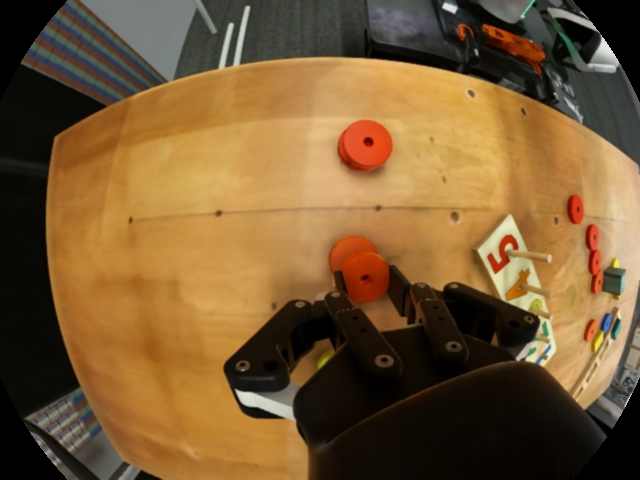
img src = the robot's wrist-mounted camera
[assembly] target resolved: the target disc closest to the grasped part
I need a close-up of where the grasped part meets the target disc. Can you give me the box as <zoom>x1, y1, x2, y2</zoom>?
<zoom>300, 210, 430, 340</zoom>
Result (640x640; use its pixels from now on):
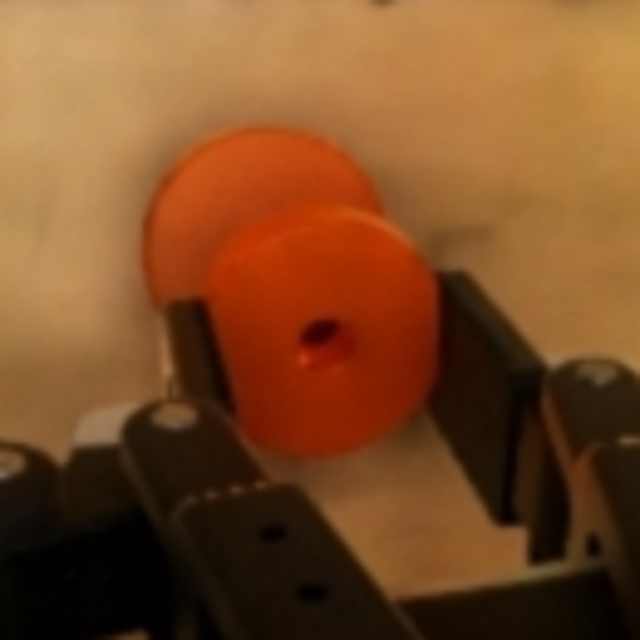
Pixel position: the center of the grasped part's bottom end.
(313, 322)
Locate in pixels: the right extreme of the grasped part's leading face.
(431, 318)
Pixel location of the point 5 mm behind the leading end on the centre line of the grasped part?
(320, 334)
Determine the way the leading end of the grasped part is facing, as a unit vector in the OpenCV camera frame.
[-0.02, -0.20, 0.98]
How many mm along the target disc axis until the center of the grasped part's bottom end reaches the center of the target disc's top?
Unclear when looking along the axis: roughly 0 to 12 mm. A side view would settle it.
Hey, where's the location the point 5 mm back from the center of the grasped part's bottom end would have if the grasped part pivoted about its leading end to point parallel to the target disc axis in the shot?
(319, 329)
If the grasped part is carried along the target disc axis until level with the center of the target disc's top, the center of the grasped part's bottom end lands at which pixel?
(307, 315)
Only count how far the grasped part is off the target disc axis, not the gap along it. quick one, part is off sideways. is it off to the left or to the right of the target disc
to the right
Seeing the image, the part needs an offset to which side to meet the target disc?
The left
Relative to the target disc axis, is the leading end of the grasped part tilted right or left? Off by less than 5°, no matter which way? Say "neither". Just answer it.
neither
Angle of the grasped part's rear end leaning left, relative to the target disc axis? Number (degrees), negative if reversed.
-1.1
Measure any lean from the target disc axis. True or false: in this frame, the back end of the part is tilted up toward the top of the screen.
False
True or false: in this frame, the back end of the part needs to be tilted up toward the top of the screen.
True
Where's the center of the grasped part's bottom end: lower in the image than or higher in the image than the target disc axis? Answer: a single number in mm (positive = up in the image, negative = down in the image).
-9
